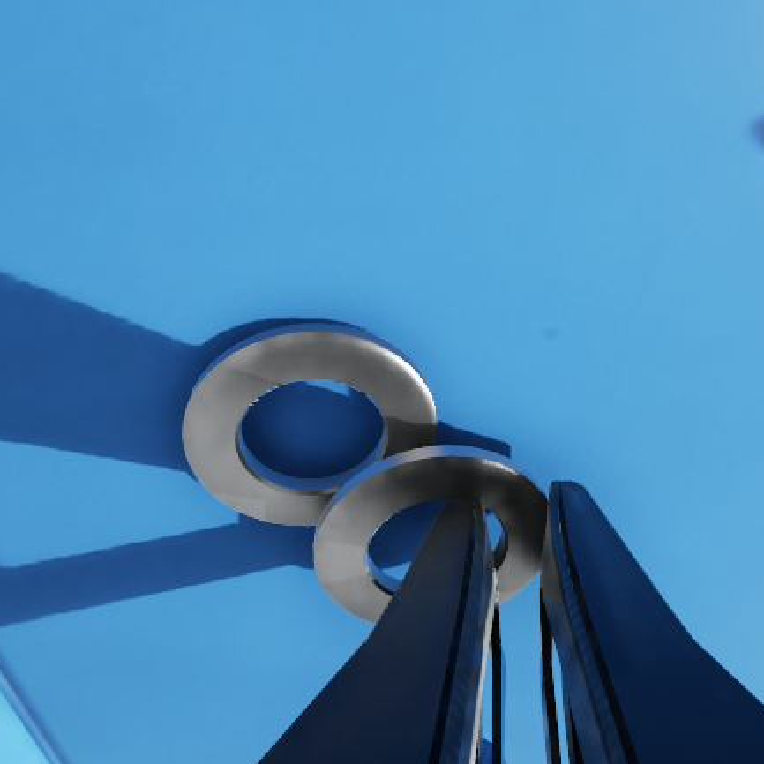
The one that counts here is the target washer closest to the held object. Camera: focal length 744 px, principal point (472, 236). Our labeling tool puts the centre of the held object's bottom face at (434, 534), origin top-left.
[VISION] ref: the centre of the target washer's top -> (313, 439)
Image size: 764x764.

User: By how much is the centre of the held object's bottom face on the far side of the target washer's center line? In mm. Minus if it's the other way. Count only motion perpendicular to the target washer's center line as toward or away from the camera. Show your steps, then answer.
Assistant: Leading end at (434, 534), target washer at (313, 439)
Gap along the axis ≈ 3.6 mm
Pushed straight on, it lands at (431, 512)
Its miss has a component of 84.1 px away from the camera
Scale that way ≈ 5.96 px/mm
Offset = 84.1 / 5.96 = 14.1 mm
=> 14.1
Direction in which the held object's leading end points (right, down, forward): [-0.16, -0.45, 0.88]
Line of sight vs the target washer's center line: 42°
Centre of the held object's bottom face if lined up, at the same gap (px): (312, 461)
